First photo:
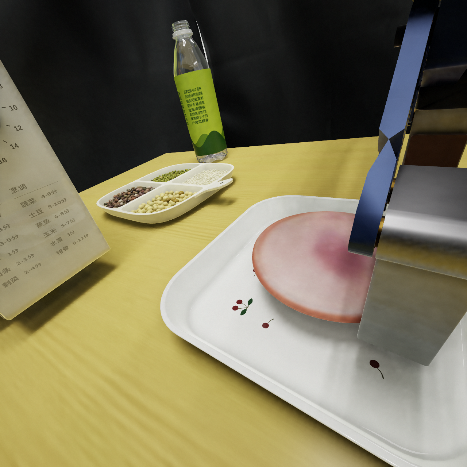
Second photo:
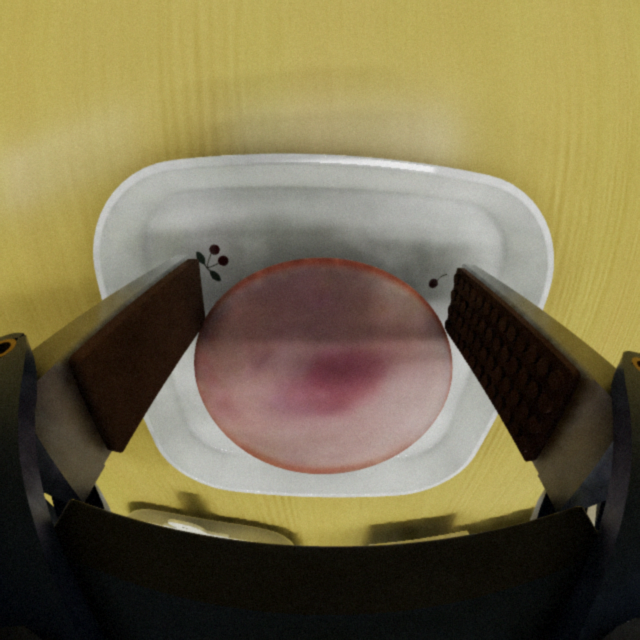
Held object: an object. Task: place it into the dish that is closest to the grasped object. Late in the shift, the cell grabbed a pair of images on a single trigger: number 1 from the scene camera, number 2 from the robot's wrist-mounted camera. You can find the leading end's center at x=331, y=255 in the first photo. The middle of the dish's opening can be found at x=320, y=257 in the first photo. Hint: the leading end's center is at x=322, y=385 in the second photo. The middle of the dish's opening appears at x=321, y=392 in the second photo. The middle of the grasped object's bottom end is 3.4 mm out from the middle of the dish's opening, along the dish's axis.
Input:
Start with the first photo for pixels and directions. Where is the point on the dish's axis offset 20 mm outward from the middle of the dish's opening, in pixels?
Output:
x=319, y=227

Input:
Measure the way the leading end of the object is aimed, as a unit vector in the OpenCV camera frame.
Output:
[0.13, 0.82, 0.56]

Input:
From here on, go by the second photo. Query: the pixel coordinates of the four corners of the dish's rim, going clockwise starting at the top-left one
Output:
x=85, y=183, x=566, y=204, x=451, y=488, x=178, y=481

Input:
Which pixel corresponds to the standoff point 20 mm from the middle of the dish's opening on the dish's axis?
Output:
x=320, y=436

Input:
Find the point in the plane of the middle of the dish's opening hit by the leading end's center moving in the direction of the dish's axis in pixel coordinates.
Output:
x=322, y=379

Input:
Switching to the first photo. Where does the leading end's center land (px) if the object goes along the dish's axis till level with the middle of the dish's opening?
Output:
x=330, y=260

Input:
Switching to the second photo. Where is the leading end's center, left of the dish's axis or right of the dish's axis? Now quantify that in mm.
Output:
Right, 0.7 mm

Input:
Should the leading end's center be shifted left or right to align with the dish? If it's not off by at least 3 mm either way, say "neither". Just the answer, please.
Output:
neither

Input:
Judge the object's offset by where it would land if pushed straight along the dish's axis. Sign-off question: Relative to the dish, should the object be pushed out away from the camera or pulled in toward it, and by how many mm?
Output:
Out away from the camera, 5.9 mm

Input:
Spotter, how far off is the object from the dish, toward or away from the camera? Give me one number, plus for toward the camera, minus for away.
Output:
+5.9 mm

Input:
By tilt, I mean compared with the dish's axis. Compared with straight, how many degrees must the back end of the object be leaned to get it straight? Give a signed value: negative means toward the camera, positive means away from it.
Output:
+4.5°

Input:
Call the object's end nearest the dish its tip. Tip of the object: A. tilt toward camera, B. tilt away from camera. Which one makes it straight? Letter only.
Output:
A

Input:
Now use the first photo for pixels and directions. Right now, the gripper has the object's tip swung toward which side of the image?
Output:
Left

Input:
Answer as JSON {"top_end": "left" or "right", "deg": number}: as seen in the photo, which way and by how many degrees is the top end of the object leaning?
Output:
{"top_end": "right", "deg": 4.4}

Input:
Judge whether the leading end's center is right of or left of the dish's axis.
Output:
Right

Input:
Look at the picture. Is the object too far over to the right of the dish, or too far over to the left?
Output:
right
